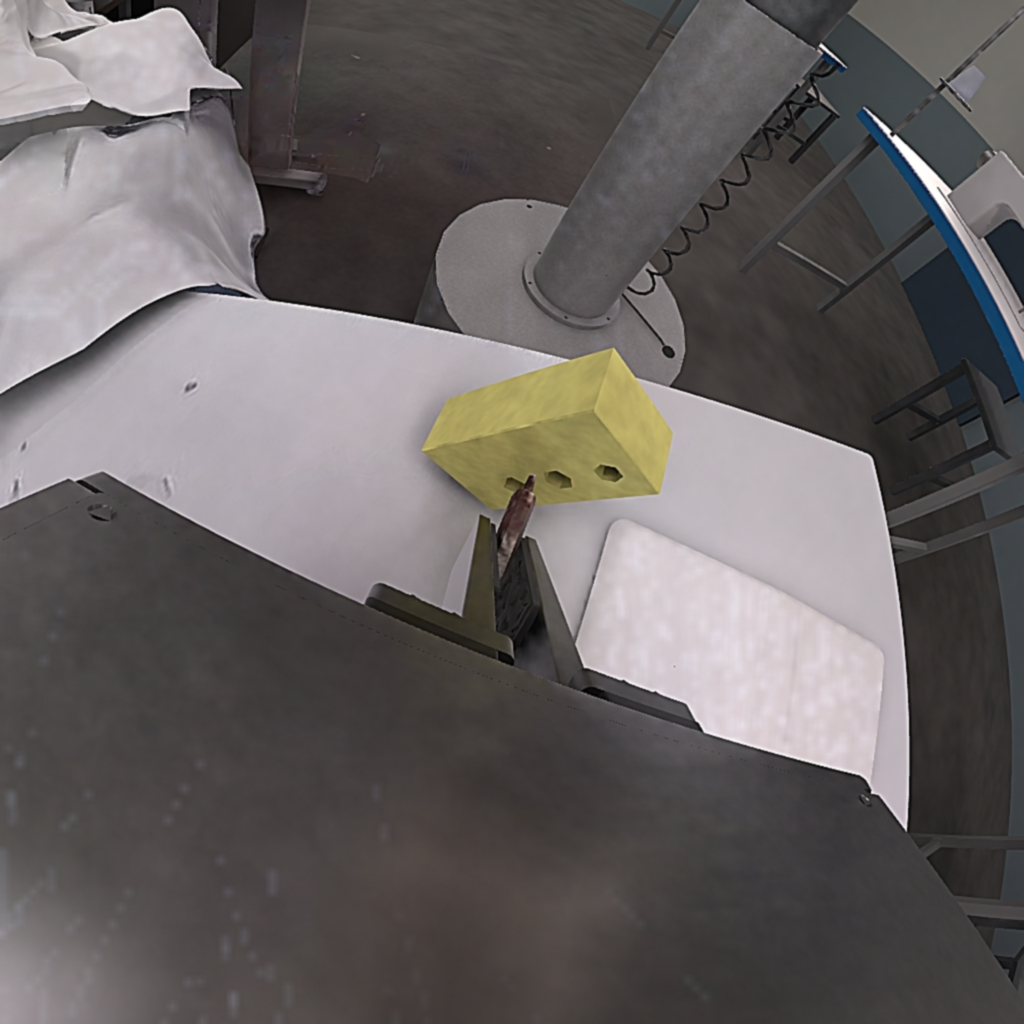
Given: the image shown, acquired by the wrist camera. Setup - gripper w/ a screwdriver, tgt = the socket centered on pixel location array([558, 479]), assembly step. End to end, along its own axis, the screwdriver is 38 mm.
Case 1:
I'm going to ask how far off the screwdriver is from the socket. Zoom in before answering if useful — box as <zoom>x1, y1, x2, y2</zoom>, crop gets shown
<zoom>450, 430, 610, 590</zoom>
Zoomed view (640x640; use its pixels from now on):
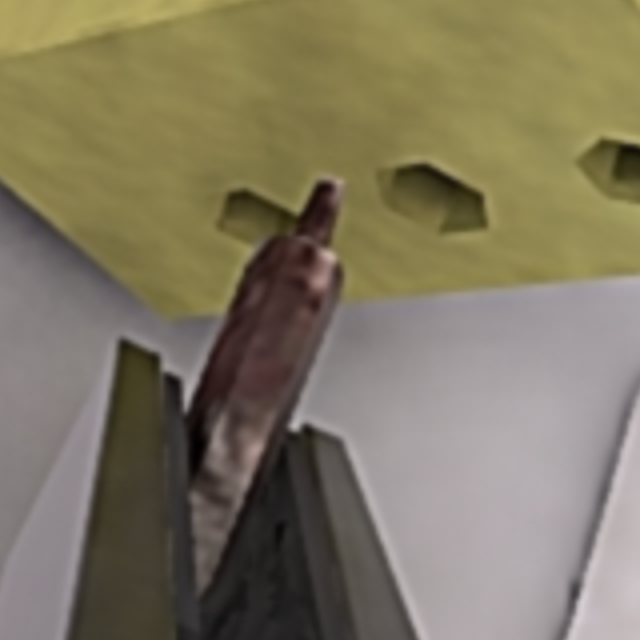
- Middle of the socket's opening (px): [432, 199]
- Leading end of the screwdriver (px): [332, 182]
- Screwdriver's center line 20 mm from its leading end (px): [246, 395]
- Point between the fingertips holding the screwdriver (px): [173, 508]
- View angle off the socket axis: 60.1°
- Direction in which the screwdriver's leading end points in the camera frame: [0.36, -0.89, 0.28]
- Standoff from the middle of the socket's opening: 4 mm
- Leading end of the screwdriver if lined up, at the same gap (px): [417, 241]

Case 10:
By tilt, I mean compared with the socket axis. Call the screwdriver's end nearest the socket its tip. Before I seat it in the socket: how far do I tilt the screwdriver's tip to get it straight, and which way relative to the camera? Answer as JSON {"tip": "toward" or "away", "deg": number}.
{"tip": "away", "deg": 8.9}

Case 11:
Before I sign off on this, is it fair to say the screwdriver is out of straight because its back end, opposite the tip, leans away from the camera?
Yes

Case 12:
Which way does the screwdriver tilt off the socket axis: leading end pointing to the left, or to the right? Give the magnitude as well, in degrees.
1.4° right

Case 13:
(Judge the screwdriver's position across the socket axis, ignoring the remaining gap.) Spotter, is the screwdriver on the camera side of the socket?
Yes

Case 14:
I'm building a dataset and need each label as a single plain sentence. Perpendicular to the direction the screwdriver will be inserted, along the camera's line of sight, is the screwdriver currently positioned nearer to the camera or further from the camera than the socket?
It is positioned nearer to the camera.
